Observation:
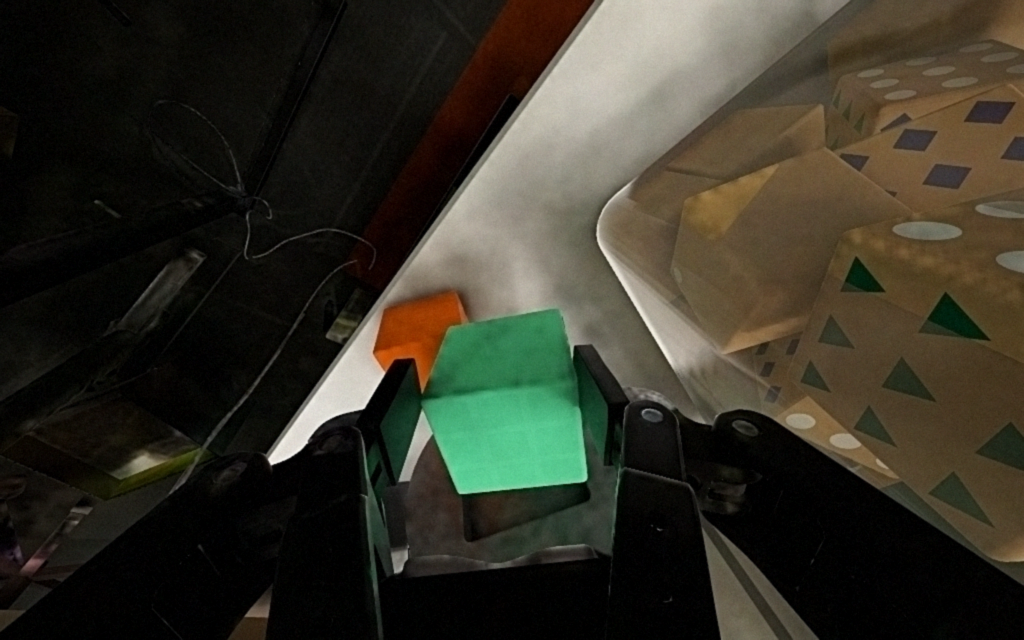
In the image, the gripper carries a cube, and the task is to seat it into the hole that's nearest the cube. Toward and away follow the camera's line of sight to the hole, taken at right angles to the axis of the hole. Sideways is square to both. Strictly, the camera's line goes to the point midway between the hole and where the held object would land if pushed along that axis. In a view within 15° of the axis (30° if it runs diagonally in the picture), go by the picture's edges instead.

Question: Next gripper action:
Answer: Tilt the cube's back end 5° left and 4° closer to the camera, pivoting on its leading end. Turn it 12° counterclockwise, as seen from its back end. Move the cube 8 mm left. Then push it straight in.
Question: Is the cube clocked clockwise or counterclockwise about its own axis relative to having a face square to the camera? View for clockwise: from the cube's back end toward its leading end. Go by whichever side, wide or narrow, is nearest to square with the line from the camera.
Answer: clockwise
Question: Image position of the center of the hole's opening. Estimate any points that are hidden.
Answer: (516, 464)
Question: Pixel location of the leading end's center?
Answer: (521, 439)
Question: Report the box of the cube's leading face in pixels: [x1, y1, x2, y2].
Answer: [457, 395, 587, 496]
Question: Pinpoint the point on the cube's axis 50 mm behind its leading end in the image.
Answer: (499, 364)
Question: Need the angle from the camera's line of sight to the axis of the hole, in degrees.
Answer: 33°
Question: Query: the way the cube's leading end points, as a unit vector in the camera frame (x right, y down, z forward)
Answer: [0.21, 0.85, 0.48]
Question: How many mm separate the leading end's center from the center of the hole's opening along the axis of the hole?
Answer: 18 mm
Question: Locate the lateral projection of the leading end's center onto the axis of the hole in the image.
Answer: (507, 446)
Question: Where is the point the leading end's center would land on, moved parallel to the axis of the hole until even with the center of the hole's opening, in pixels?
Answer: (529, 457)
